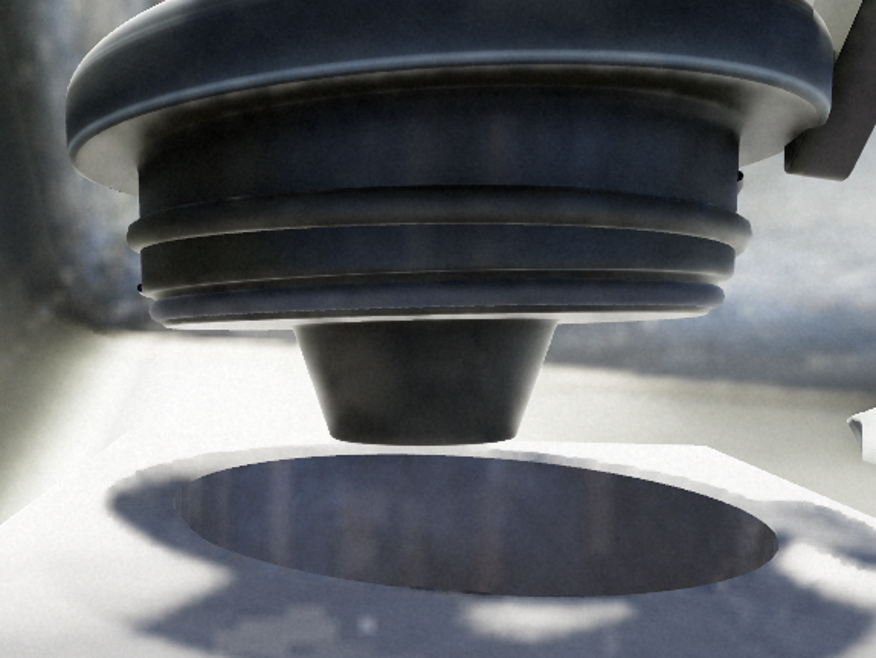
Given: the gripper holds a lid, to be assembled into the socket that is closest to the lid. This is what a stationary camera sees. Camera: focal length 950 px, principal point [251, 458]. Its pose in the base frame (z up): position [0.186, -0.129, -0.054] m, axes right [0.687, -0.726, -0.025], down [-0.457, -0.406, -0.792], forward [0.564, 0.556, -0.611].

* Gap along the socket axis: 9.4 mm
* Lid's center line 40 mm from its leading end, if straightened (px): [436, 121]
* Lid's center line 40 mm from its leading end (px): [422, 125]
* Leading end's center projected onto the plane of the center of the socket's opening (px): [418, 506]

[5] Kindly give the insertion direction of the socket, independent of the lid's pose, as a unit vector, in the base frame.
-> [-0.36, -0.29, -0.89]
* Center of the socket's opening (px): [452, 504]

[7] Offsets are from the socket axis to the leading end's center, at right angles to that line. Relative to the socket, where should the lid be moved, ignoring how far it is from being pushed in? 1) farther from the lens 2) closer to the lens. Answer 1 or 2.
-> 1

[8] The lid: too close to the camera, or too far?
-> Too close

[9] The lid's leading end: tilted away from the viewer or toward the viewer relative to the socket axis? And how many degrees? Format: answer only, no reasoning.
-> Toward, 3°

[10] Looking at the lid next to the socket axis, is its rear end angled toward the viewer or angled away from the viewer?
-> Away

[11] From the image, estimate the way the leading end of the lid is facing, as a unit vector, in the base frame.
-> [-0.38, -0.35, -0.86]

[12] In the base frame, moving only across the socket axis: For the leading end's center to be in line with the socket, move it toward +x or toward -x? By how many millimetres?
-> +x, 4.5 mm
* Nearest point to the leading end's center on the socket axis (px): [456, 435]
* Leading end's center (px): [421, 437]

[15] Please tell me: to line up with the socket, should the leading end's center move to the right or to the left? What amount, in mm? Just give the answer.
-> Right, 4.5 mm

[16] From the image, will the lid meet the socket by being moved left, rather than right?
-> No
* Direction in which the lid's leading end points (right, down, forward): [0.02, 0.99, 0.11]

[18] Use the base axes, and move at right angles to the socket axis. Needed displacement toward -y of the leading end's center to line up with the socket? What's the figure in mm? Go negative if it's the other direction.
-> 2.5
